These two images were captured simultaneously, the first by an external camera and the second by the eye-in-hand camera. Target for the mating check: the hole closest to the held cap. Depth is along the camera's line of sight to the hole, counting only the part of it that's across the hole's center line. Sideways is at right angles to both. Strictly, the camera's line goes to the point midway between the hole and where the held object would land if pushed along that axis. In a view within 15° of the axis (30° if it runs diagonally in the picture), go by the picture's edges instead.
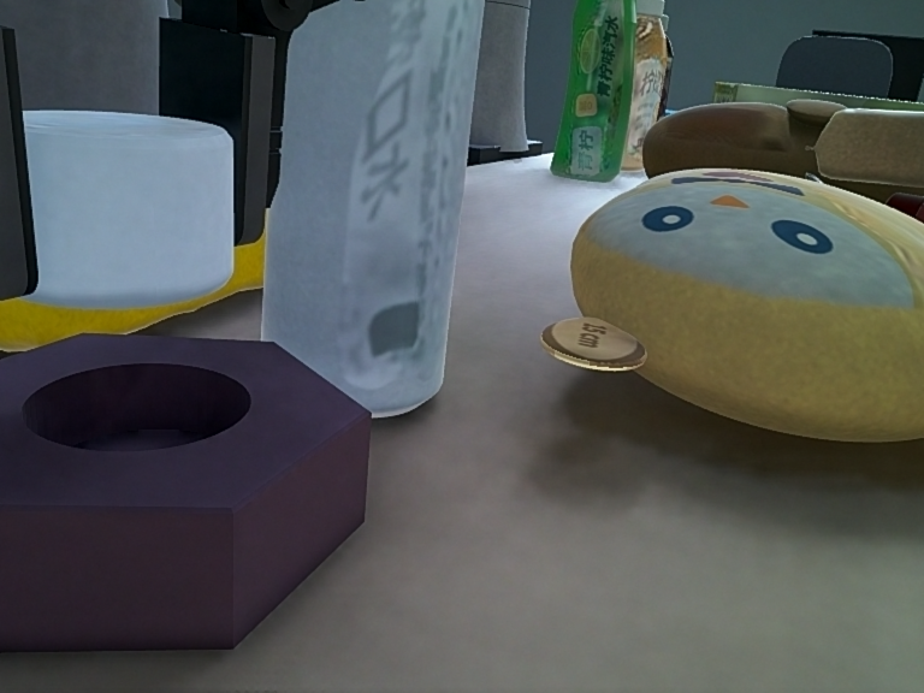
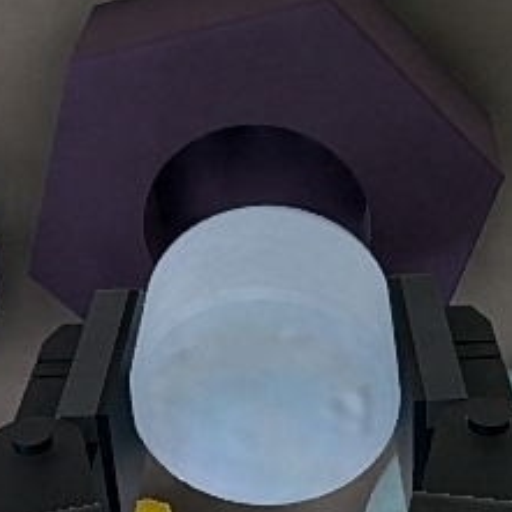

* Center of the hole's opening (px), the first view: x=141, y=402
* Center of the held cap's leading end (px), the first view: x=118, y=275
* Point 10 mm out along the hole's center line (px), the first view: x=139, y=350
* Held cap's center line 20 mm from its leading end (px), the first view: x=110, y=155
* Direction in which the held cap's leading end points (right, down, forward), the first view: [-0.09, 0.93, 0.35]
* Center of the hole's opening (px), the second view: x=256, y=230
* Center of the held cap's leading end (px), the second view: x=268, y=310
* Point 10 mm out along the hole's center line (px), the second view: x=252, y=260
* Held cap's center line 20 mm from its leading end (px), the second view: x=264, y=388
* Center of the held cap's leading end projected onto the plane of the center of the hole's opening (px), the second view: x=275, y=232
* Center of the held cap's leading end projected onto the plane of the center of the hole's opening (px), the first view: x=124, y=406

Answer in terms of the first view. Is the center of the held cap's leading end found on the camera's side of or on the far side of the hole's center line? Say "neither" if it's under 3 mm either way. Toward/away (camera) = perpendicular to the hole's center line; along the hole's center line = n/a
neither

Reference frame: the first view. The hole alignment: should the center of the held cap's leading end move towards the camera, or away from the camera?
Away

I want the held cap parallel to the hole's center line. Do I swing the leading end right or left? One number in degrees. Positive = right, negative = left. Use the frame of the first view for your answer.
-1

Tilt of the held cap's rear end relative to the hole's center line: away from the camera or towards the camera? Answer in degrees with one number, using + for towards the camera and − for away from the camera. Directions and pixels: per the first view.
1
